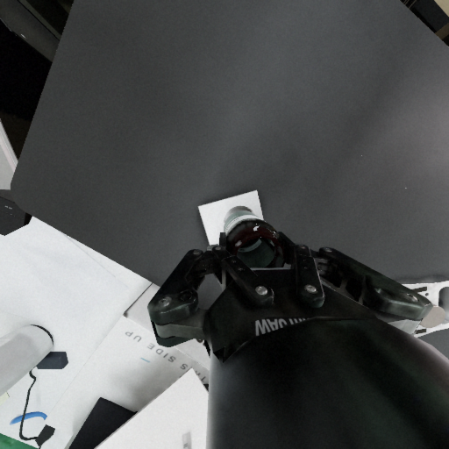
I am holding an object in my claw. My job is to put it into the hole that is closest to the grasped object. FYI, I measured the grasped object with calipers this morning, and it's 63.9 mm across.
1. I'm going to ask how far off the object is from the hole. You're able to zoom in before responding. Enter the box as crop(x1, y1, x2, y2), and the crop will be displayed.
crop(190, 170, 290, 270)
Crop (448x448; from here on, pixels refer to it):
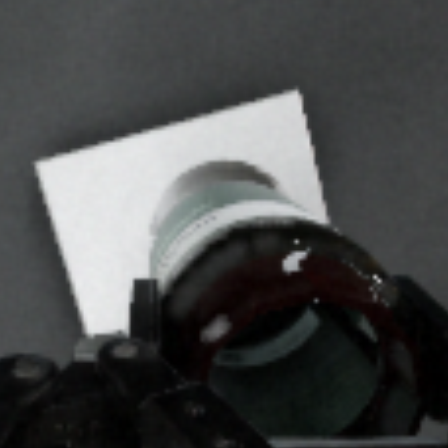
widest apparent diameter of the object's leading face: 157 px
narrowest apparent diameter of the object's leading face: 149 px
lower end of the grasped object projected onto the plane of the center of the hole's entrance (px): (222, 246)

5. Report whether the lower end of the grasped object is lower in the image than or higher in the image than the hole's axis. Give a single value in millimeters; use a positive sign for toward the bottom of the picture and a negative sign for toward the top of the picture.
6
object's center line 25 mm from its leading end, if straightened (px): (240, 275)
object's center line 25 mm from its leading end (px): (241, 279)
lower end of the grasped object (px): (231, 261)

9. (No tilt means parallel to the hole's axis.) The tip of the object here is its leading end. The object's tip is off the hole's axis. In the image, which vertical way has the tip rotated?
Up

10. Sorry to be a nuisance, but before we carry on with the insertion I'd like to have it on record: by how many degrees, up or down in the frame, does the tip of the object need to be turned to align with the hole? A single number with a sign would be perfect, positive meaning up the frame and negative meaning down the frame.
-3.1°
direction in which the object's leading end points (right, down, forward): [-0.01, -0.23, 0.97]
